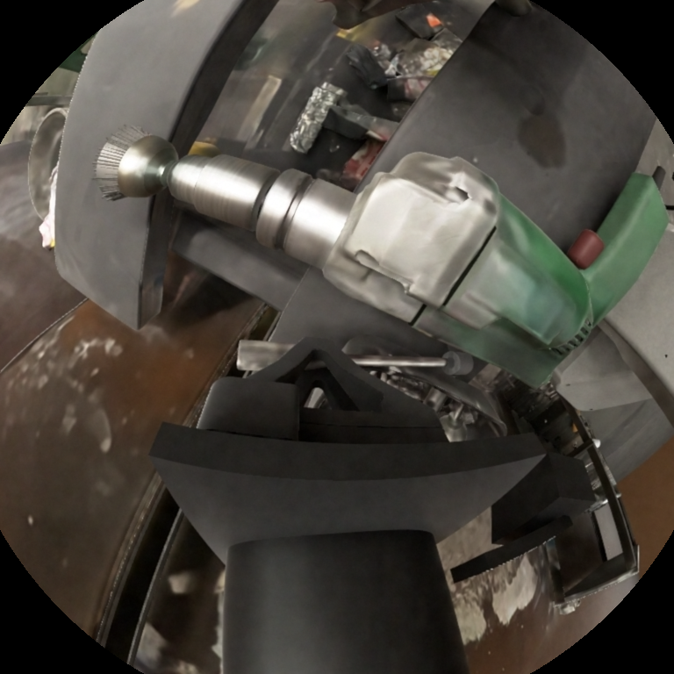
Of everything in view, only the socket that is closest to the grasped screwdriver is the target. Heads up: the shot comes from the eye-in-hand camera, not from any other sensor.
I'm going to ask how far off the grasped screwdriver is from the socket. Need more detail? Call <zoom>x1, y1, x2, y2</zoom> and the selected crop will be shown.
<zoom>390, 320, 490, 420</zoom>
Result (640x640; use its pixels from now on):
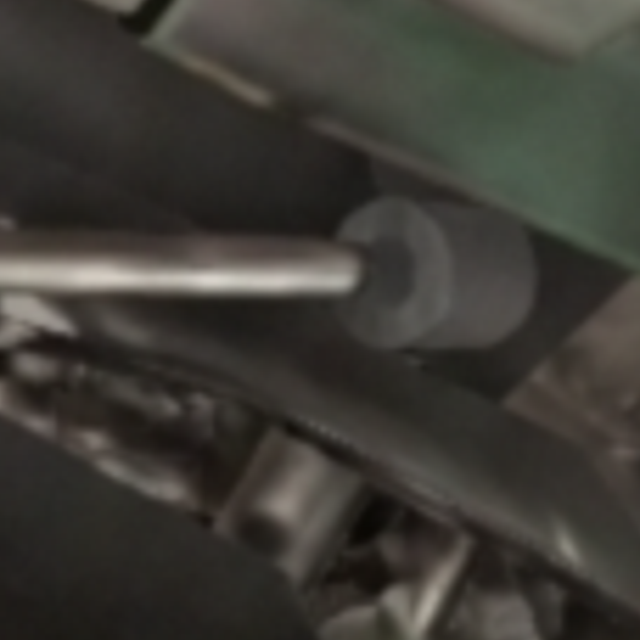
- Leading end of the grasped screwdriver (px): (364, 268)
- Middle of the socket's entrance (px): (387, 273)
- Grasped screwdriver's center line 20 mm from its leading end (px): (200, 264)
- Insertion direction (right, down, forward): [0.81, 0.10, 0.57]
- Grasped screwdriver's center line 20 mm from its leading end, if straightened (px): (251, 262)
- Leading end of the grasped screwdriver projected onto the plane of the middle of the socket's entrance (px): (383, 268)

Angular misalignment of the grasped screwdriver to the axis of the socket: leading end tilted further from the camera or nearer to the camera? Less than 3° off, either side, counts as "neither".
Nearer

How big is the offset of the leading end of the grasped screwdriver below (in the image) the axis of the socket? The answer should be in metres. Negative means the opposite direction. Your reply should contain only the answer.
-0.0004

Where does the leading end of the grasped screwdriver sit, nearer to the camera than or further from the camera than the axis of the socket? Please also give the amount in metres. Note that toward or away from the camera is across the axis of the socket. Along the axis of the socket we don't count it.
0.0004 m further

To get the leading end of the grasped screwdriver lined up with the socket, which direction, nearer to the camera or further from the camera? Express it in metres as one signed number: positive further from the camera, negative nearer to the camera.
-0.0004

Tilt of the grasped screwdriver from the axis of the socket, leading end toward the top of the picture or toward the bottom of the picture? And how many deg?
1° up
